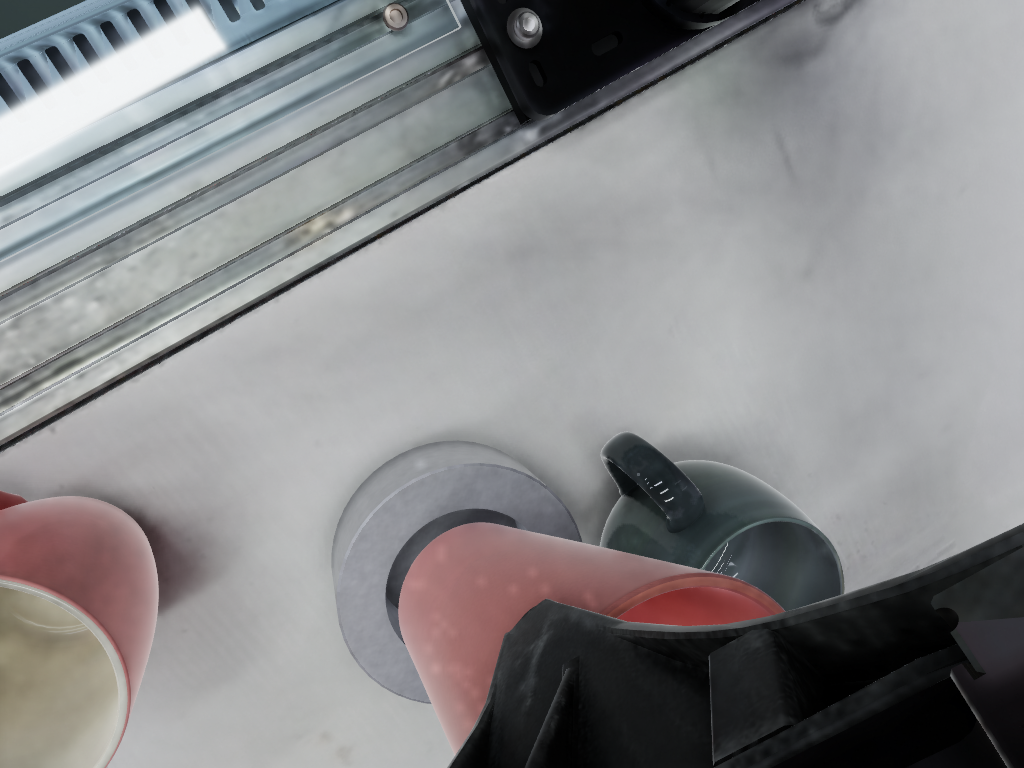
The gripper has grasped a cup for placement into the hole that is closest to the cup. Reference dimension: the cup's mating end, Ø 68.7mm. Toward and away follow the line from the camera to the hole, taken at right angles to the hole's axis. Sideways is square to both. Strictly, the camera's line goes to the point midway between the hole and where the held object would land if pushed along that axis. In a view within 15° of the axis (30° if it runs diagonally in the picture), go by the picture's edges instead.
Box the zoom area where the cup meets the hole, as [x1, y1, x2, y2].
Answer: [300, 438, 630, 768]
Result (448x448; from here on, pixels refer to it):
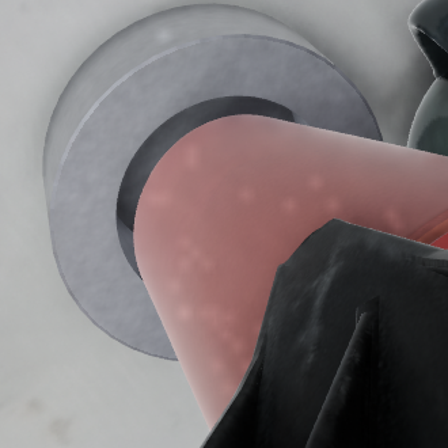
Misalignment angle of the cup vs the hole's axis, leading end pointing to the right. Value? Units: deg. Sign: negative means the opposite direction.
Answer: -10
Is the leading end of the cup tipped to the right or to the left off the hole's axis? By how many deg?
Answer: 10° left
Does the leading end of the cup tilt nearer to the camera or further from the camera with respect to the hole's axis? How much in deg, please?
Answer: 4° further
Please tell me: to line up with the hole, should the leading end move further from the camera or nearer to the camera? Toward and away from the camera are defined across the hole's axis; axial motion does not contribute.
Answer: Further
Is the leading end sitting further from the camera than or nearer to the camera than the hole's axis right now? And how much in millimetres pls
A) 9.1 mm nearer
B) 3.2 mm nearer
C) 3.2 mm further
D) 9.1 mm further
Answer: A
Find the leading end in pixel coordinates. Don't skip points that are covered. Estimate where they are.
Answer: [233, 217]
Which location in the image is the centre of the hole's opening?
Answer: [228, 202]
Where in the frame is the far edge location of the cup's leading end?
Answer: [279, 299]
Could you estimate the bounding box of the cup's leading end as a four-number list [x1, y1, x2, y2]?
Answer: [133, 114, 325, 322]
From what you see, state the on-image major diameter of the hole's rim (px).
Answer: 228
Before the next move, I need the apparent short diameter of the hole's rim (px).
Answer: 197
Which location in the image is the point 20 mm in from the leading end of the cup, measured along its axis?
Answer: [260, 239]
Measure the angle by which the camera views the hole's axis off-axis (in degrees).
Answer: 29
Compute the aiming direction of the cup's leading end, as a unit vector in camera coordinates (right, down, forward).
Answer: [-0.42, -0.02, 0.91]
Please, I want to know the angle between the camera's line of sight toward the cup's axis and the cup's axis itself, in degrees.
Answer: 28
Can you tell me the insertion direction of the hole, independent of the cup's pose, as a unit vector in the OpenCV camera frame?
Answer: [-0.30, -0.16, 0.94]
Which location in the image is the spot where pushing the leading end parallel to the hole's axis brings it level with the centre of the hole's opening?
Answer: [213, 181]
